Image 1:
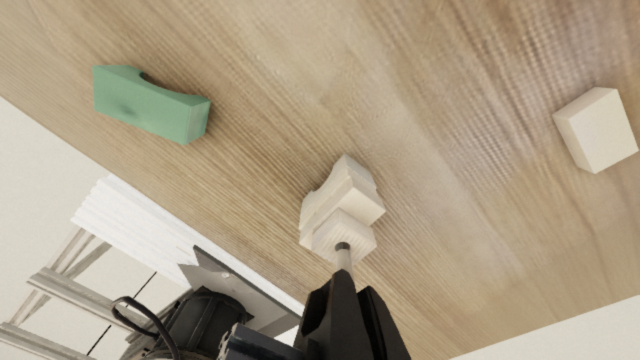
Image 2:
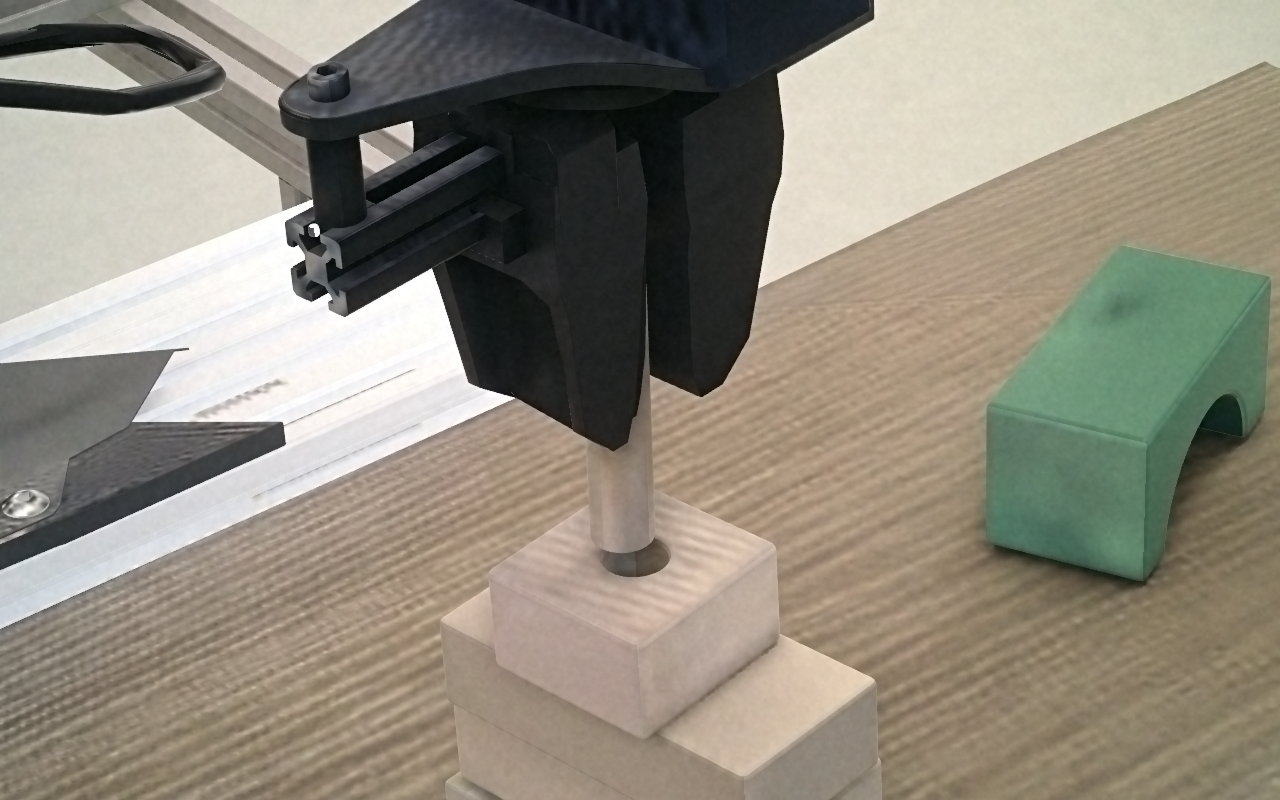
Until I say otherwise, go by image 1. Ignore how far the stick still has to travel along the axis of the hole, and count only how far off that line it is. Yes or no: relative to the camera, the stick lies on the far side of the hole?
Yes
